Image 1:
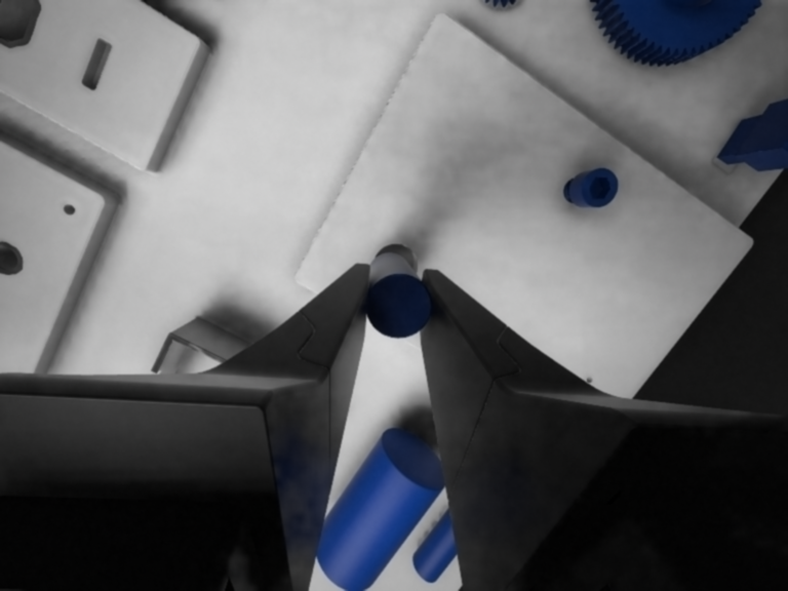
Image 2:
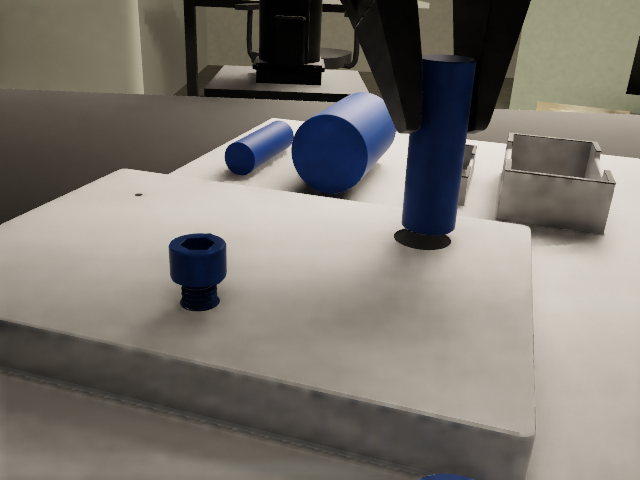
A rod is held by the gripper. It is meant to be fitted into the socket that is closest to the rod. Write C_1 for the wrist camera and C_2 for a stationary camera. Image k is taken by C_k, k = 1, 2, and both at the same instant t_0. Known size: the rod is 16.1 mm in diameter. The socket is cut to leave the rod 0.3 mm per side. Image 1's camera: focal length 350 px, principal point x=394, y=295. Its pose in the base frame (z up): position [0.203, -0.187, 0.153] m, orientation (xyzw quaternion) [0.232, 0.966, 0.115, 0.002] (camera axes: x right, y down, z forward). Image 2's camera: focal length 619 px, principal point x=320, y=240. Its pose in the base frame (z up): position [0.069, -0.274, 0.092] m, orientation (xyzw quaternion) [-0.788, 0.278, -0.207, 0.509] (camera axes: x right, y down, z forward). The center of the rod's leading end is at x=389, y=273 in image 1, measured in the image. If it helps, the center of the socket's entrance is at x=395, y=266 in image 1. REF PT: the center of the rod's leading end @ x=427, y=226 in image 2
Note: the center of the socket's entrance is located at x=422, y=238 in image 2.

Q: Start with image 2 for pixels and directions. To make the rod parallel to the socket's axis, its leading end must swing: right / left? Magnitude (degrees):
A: left, 1°
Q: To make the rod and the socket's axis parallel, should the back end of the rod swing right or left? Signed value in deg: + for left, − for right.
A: -1
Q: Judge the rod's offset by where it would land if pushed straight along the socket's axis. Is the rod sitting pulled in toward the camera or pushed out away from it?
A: Pushed out away from the camera, 3.4 mm.
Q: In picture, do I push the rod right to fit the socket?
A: No
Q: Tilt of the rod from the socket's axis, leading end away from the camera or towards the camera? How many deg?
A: 0°
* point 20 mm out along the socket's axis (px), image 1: x=399, y=274
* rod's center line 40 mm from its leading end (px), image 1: x=396, y=298
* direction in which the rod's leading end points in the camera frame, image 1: [-0.06, -0.22, 0.97]
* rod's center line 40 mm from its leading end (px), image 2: x=442, y=92
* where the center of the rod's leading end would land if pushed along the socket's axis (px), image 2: x=426, y=234
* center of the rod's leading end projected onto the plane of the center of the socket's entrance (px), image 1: x=389, y=272
